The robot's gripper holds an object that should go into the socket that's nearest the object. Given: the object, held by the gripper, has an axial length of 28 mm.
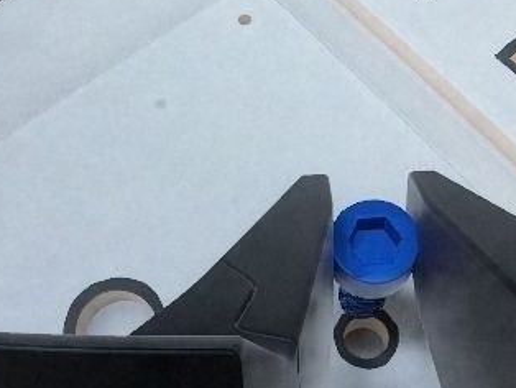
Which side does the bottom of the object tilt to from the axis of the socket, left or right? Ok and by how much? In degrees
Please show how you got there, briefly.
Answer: Bottom at [361, 296]
20 mm back along its center line: [369, 259]
If it were straight, that would be at [370, 257]
The difference has a component of 1.0 px left
At about 6.63 px/mm, that's 1.0 / 6.63 = 0.2 mm
Its rear end leans asin(0.2 / 20) = 1° that way, so its bottom points right
=> 1° right

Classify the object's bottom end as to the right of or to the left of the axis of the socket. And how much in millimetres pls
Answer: 2.7 mm left

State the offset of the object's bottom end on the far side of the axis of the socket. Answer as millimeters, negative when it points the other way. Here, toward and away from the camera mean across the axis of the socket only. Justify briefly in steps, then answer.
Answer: Bottom at [361, 296], socket at [366, 336]
Gap along the axis ≈ 14.1 mm
Pushed straight in, it lands at [356, 318]
Its miss has a component of 15.5 px to the far side
Scale that way ≈ 4.94 px/mm
Offset = 15.5 / 4.94 = 3.1 mm
=> 3.1
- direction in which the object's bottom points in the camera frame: [0.00, 0.49, 0.87]
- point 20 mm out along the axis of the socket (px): [375, 307]
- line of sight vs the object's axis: 17°
